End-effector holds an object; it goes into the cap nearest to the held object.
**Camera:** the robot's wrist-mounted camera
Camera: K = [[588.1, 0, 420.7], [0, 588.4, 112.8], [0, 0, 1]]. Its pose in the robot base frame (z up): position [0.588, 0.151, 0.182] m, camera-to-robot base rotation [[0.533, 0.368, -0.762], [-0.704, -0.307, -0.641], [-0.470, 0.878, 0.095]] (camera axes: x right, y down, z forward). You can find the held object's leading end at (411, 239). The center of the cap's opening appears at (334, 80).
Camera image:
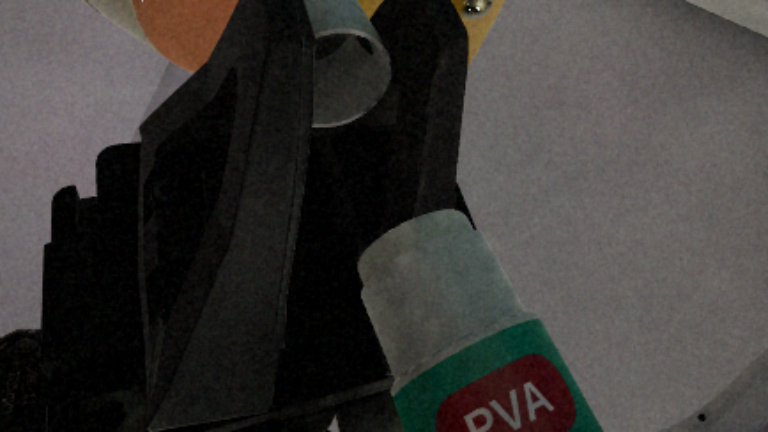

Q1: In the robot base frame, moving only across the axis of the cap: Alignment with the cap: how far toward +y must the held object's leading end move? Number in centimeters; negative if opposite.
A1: 0.44
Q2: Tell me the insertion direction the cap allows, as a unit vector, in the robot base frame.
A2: [-0.95, 0.00, -0.30]
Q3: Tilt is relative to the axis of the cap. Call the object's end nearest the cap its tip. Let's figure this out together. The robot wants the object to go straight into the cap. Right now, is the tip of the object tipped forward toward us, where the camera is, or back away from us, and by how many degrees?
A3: Forward toward us, 15 degrees.
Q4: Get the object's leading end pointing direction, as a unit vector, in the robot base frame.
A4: [-0.88, 0.22, -0.42]
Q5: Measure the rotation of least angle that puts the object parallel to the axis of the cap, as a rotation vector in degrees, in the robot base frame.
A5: [-4, 8, 12]
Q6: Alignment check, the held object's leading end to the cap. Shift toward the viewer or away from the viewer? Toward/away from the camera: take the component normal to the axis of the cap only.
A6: Toward
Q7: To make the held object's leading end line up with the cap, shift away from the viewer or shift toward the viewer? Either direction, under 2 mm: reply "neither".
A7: Toward
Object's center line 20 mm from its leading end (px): (483, 392)
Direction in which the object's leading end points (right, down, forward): [-0.42, -0.76, 0.49]
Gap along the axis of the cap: 3.02 cm
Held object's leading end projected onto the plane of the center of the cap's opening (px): (346, 101)
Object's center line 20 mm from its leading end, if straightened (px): (478, 382)
